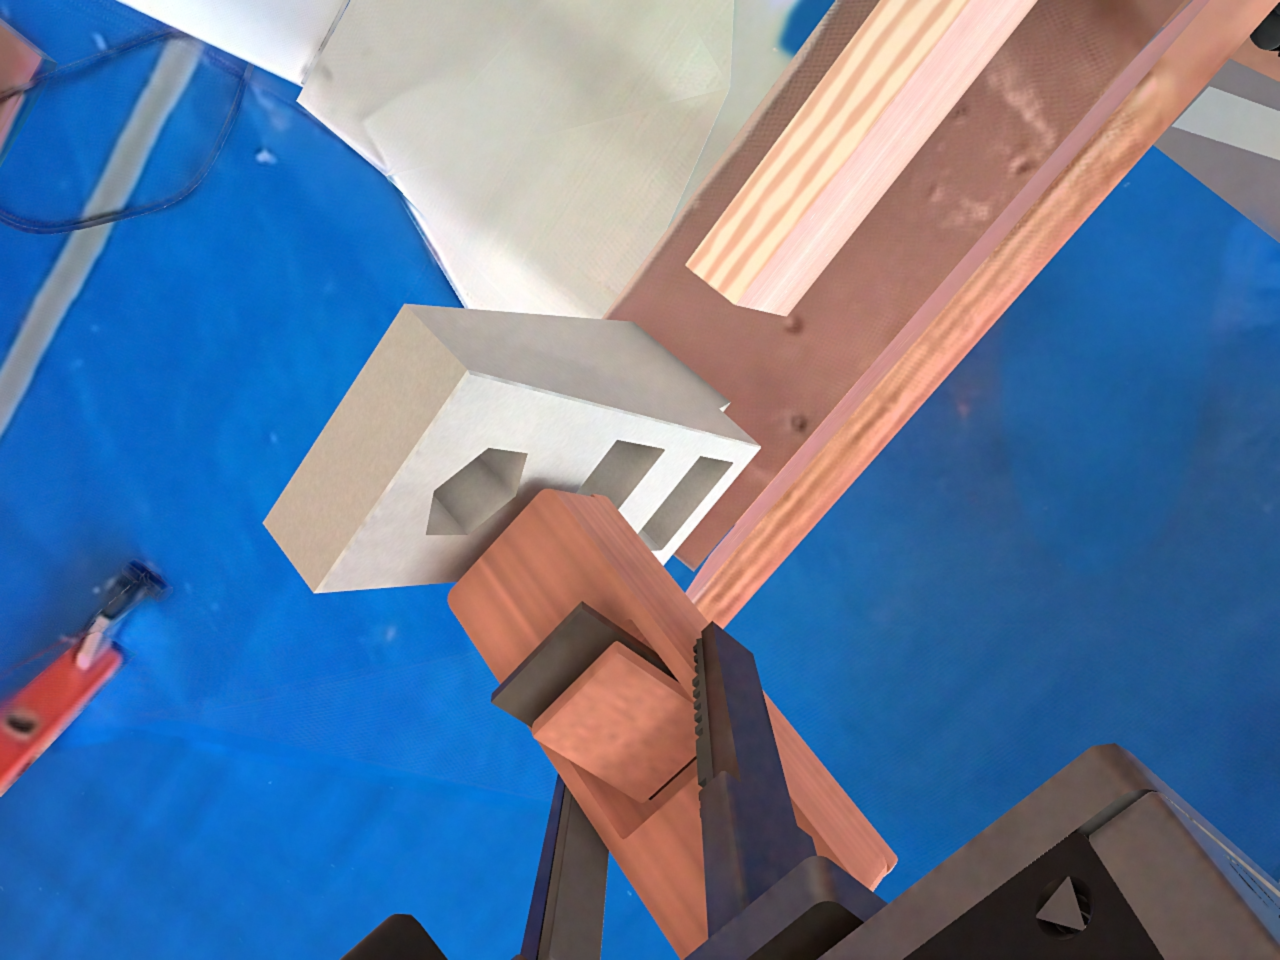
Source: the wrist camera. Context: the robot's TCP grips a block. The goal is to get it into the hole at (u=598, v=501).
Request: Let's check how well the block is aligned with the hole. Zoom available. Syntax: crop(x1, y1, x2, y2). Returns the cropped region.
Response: crop(350, 320, 900, 870)
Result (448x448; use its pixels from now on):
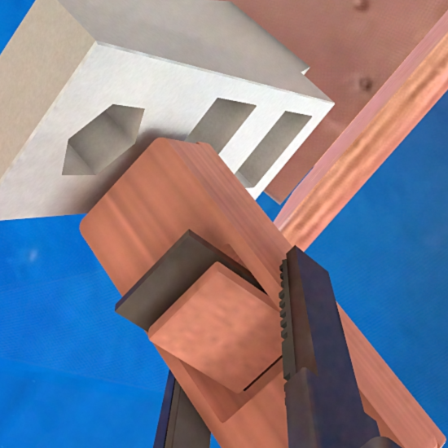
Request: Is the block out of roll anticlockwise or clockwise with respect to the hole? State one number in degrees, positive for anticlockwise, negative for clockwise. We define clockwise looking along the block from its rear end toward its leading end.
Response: -3
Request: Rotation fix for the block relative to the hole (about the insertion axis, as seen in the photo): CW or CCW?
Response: CCW
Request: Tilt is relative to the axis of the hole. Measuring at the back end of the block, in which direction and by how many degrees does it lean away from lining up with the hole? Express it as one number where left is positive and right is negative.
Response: +5°
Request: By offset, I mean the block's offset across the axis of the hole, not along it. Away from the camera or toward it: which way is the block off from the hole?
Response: toward
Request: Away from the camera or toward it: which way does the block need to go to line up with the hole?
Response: away
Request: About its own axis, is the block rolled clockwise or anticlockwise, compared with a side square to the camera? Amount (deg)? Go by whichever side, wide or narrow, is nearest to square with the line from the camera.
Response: Anticlockwise, 26 deg
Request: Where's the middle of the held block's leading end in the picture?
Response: [145, 182]
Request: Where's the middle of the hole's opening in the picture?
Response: [202, 147]
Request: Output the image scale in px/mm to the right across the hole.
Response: 2.9
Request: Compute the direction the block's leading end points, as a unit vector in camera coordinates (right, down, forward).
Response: [-0.59, -0.70, 0.40]
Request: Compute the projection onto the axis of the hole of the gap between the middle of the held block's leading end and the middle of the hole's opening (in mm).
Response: 4.1 mm
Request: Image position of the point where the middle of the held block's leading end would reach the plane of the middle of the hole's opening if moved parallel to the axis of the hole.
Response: [137, 173]
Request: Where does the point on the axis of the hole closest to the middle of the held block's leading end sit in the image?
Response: [210, 155]
